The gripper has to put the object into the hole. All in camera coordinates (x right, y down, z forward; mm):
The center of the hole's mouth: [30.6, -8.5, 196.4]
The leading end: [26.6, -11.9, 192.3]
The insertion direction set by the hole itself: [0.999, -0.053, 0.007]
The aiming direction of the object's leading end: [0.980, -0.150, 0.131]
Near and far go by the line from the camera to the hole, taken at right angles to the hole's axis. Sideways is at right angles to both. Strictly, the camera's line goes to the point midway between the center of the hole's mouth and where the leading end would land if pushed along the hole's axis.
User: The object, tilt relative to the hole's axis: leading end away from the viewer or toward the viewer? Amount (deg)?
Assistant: Away, 7 degrees
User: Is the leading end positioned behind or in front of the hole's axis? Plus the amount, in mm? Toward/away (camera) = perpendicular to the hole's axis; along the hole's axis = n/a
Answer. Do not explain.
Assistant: In front, 3.9 mm
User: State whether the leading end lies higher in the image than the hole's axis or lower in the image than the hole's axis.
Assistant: Higher
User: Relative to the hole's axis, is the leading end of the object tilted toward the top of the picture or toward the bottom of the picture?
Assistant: Up
